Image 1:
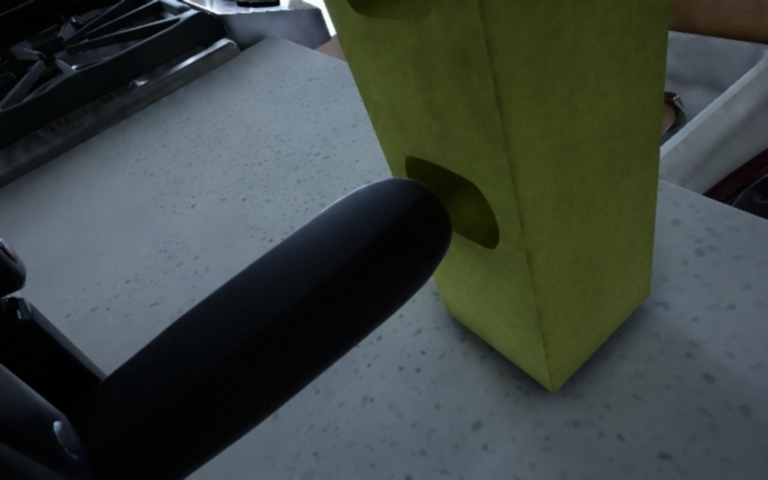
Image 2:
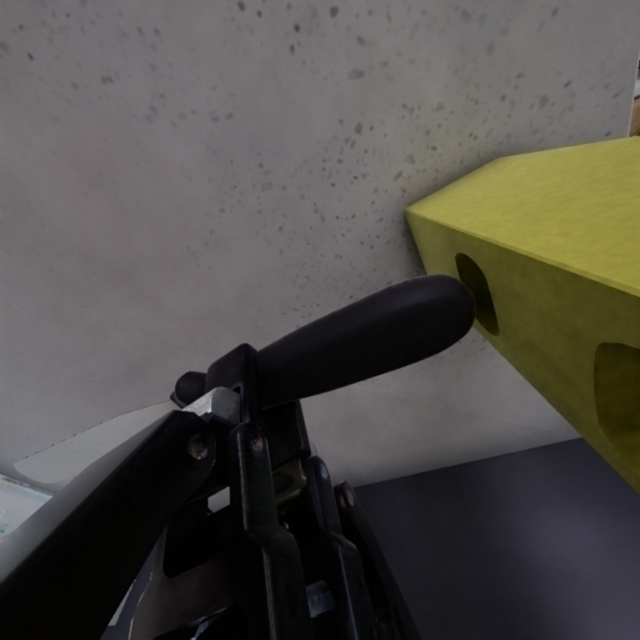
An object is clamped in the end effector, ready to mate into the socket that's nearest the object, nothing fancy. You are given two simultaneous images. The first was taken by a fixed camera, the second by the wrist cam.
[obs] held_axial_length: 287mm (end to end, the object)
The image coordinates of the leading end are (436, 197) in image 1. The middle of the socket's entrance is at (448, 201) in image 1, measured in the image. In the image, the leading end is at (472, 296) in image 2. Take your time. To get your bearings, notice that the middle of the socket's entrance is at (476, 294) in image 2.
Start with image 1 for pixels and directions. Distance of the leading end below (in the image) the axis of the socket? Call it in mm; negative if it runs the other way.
-2.6

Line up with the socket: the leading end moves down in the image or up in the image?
Down

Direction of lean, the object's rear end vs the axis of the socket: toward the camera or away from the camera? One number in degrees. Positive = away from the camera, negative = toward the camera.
1

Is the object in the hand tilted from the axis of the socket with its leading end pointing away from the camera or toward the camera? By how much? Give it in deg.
Toward, 1 deg

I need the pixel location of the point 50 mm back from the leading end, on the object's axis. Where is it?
(262, 334)

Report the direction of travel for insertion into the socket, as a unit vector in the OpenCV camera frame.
[0.76, -0.59, 0.26]

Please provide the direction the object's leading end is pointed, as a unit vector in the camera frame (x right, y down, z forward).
[0.76, -0.60, 0.24]

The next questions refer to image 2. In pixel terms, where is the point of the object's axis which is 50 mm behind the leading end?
(339, 348)

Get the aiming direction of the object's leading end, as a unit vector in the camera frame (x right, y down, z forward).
[0.88, -0.39, -0.29]

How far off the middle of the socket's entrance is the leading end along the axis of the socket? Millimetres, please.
1.9 mm

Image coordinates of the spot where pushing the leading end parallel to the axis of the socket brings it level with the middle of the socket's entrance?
(478, 293)

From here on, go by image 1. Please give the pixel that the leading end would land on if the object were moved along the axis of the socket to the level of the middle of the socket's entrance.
(442, 193)

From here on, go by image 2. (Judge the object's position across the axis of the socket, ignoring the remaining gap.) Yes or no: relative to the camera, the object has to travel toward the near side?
No
